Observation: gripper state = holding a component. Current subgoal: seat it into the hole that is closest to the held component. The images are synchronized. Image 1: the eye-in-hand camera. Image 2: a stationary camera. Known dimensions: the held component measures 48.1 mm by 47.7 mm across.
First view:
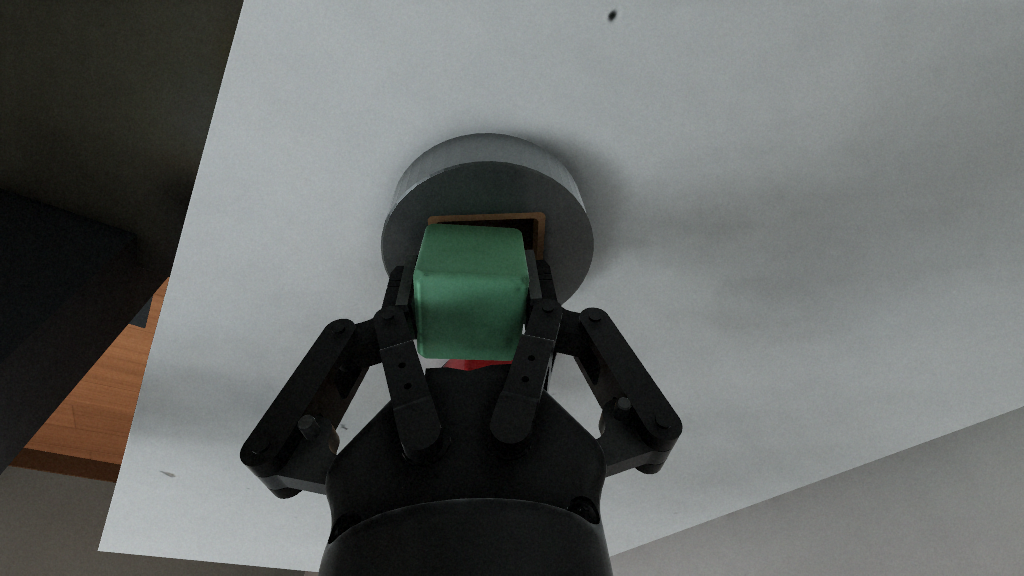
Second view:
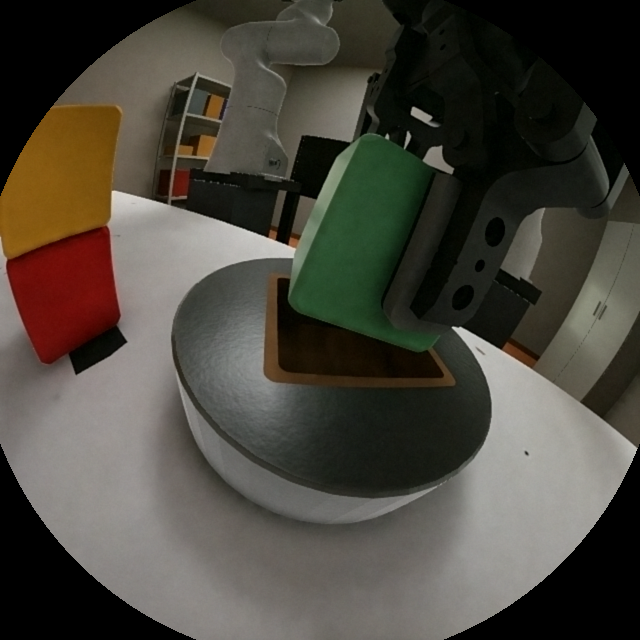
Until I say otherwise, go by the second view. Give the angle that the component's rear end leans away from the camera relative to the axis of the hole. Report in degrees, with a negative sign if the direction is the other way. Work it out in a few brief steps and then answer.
If it were straight, the component would be seen about 66° from end-on
It's seen about 70° from end-on
Its rear end leans 70 - 66 = 4° away from the camera, so its leading end points towards the camera
=> 4

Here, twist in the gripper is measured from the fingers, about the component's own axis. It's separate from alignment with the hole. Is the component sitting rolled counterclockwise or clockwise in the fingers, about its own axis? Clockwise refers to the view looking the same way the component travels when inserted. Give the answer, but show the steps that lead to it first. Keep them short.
Across its leading end, its midline runs from (290, 276) to (402, 319)
Square in the fingers, that would run from (290, 279) to (400, 316)
So it's rolled about 6° clockwise
=> Clockwise

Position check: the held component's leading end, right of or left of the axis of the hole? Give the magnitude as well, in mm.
3.4 mm left

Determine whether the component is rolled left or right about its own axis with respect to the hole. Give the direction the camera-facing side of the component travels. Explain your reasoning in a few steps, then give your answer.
Across its leading end, its midline runs from (290, 276) to (402, 319)
Matched to the hole, that would run from (290, 279) to (400, 316)
So it's rolled about 6° left
=> Left

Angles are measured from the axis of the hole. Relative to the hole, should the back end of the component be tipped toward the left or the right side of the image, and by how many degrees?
Toward the left side, 7 degrees

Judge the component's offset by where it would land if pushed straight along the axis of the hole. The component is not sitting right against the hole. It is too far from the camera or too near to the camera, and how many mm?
Too far from the camera, by 8.1 mm.

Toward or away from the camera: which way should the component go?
Toward the camera

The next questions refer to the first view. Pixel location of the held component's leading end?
(472, 265)

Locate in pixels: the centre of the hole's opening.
(489, 260)

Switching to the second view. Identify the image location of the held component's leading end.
(351, 299)

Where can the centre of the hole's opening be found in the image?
(353, 321)

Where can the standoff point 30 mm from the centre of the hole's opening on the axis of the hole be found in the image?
(385, 238)

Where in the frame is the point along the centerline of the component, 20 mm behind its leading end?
(377, 251)

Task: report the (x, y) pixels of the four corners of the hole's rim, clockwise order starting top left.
(277, 276), (388, 297), (446, 378), (278, 371)

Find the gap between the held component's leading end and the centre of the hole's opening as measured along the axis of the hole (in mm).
3.7

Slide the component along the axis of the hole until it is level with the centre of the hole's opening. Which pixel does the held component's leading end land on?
(348, 308)

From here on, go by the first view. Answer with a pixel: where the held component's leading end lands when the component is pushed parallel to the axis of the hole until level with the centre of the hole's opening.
(473, 260)

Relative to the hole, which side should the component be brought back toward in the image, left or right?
Right
